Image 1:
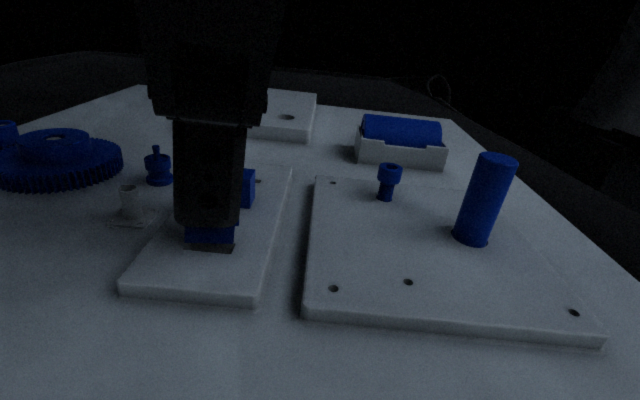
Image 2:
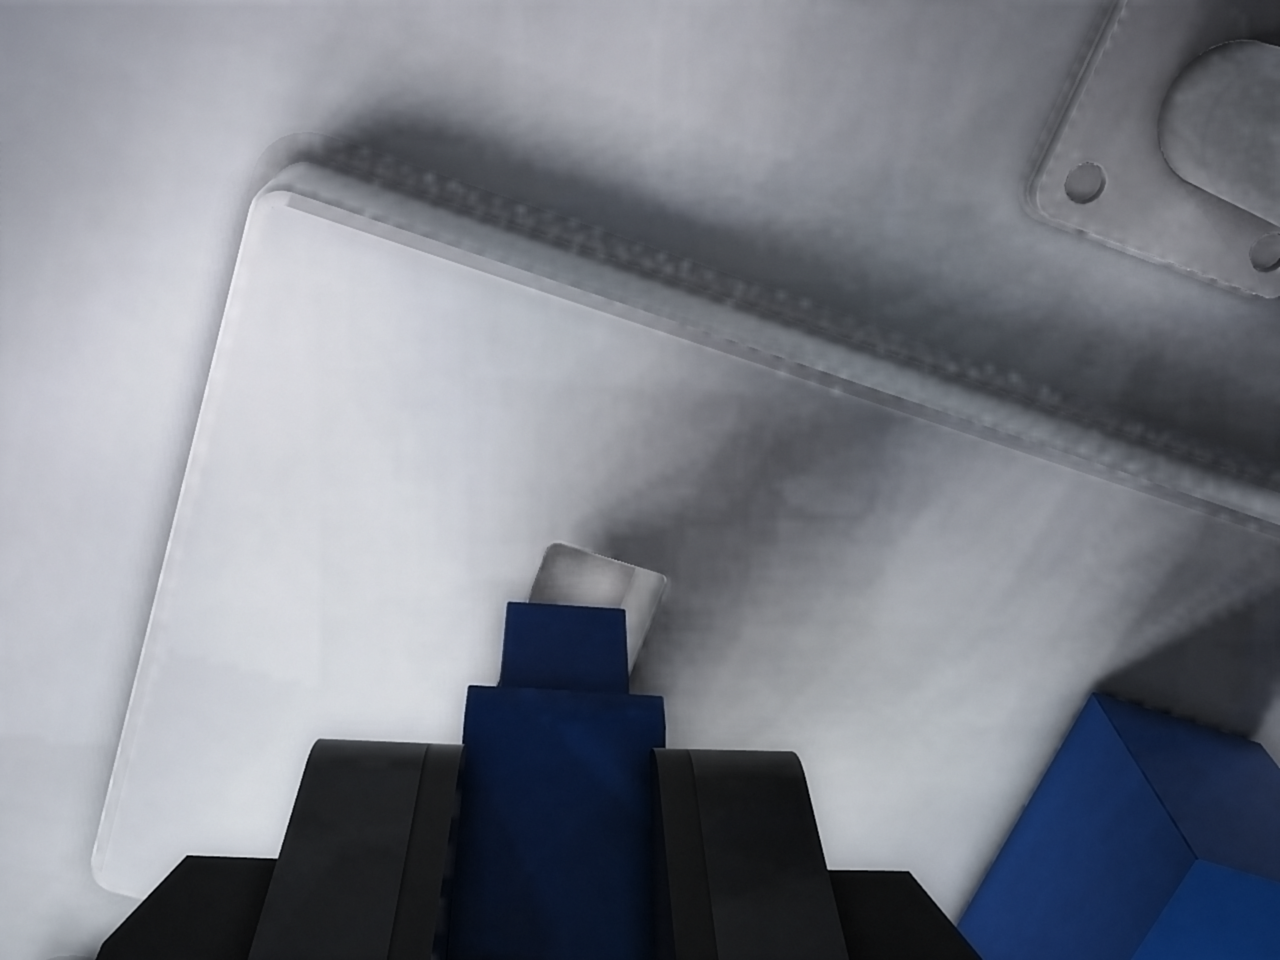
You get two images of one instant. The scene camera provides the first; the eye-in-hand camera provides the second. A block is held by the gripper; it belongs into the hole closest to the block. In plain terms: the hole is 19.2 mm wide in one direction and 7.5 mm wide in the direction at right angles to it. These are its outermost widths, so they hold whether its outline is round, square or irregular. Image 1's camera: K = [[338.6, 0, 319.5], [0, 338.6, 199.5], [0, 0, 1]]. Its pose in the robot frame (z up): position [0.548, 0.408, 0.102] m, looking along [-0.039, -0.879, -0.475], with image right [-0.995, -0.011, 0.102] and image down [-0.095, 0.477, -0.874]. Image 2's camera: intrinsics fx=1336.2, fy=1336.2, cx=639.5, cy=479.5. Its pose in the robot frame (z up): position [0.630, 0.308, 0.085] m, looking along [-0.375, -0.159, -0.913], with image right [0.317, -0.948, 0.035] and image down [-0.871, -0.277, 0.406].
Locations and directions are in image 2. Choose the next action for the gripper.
Tilt the block's back end 5.0° nearer to the camera, pivoting on its leading end. Twist it 12.9° clockwise, as seen from its back end. Then guide it straight in.
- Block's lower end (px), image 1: (209, 238)
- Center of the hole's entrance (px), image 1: (209, 246)
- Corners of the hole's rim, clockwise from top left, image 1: (189, 238), (235, 243), (230, 254), (182, 249)
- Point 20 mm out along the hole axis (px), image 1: (206, 203)
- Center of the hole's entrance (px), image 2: (557, 692)
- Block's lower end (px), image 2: (554, 732)
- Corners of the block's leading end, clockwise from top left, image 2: (506, 601), (625, 608), (597, 849), (491, 844)
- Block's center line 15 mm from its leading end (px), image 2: (549, 928)
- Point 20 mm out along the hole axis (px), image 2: (548, 919)
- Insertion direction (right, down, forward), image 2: [-0.03, -0.41, 0.91]
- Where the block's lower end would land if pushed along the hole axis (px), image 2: (556, 696)
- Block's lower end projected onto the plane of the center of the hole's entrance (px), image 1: (210, 246)
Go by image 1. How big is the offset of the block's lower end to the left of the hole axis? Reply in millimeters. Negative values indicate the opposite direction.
-0.3
